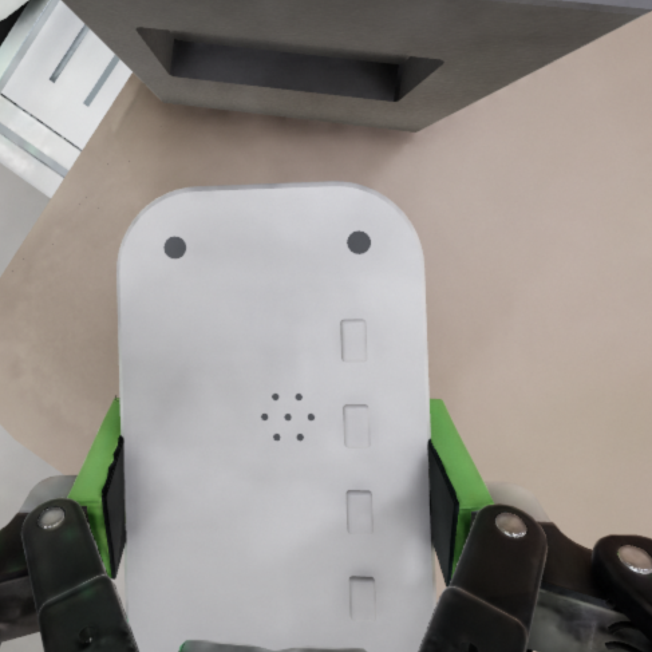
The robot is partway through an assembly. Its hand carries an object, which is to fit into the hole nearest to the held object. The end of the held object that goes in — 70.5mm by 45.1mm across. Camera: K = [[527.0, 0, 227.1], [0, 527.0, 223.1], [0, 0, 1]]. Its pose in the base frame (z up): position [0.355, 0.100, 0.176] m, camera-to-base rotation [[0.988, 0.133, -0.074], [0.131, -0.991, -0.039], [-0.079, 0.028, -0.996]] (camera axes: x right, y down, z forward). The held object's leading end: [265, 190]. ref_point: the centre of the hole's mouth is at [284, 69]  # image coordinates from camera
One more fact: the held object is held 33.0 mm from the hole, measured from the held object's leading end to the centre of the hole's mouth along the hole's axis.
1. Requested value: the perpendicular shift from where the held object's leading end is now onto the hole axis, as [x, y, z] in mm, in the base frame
[0.7, 0.0, 4.1]
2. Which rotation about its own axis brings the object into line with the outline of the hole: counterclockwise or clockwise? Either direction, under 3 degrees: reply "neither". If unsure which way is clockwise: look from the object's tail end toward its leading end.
neither
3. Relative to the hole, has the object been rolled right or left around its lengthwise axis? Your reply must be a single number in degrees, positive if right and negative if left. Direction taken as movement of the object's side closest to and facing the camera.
-1
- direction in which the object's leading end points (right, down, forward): [-0.03, -1.00, 0.02]
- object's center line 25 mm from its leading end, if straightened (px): [253, 277]
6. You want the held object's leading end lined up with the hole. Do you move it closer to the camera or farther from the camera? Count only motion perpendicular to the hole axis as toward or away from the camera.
closer
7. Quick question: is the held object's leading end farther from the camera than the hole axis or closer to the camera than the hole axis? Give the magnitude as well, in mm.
4.1 mm farther
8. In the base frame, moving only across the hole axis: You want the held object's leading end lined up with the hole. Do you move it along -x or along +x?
+x
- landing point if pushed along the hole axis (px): [281, 73]
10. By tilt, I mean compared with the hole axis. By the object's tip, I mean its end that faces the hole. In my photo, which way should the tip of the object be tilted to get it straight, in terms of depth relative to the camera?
Toward the camera
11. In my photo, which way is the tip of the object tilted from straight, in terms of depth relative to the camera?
Away from the camera
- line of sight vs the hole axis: 75 degrees
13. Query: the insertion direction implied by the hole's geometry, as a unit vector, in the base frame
[0.00, 1.00, 0.00]
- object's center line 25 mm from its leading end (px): [268, 278]
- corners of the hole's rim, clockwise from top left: [133, 26], [447, 60], [397, 102], [170, 76]
